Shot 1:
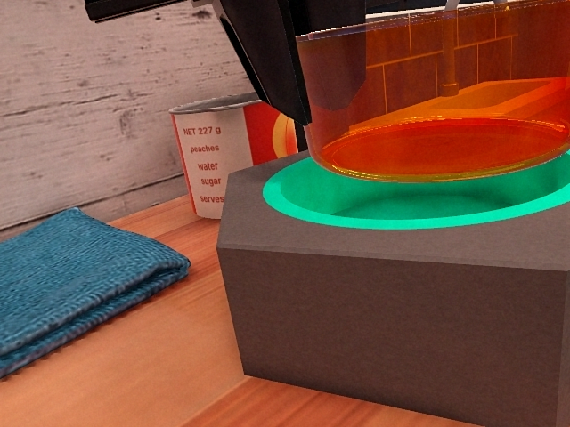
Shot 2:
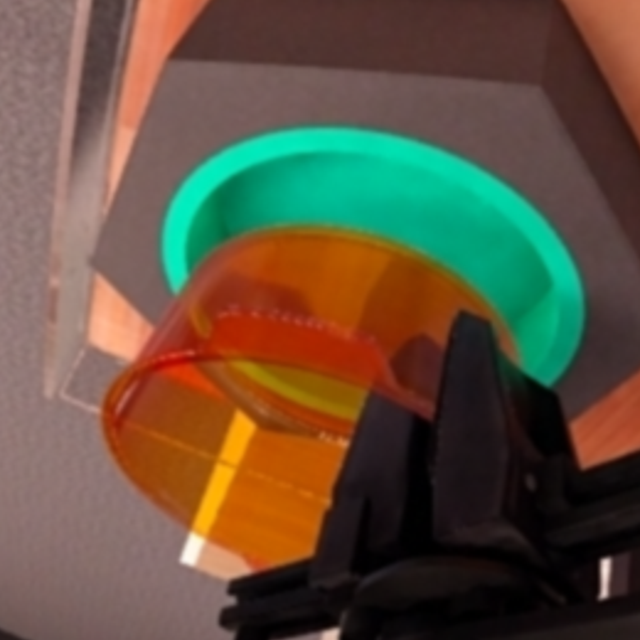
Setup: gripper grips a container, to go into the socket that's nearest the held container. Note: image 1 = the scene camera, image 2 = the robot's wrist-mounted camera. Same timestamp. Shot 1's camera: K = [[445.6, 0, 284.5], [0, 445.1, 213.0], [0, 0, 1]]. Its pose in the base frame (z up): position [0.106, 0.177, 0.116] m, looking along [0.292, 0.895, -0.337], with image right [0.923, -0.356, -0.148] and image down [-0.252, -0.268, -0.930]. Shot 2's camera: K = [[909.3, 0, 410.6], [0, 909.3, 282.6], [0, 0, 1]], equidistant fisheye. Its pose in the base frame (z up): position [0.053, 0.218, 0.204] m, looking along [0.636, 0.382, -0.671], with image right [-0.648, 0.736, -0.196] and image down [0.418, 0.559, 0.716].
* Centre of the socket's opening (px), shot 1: (415, 168)
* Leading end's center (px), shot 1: (433, 147)
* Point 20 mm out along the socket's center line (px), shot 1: (412, 101)
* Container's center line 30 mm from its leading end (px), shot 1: (430, 49)
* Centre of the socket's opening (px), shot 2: (365, 302)
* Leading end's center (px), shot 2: (350, 345)
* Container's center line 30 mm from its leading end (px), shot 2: (314, 455)
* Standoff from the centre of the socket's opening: 3.2 mm
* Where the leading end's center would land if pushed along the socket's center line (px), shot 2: (353, 335)
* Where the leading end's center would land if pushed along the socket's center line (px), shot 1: (433, 157)

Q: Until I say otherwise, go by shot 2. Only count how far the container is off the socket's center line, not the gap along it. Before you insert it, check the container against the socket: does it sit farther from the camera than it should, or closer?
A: Farther

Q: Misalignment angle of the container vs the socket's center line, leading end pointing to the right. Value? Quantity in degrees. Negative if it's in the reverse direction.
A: 1

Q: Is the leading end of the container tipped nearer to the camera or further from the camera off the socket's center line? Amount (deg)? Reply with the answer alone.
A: 0°

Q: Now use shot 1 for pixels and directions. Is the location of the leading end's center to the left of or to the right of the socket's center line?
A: Right

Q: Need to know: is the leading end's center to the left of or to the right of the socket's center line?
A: Right

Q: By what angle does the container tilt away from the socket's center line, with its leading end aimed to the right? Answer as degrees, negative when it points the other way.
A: -1

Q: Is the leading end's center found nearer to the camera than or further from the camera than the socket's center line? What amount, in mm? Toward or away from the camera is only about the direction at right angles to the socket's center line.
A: Further, 10.9 mm
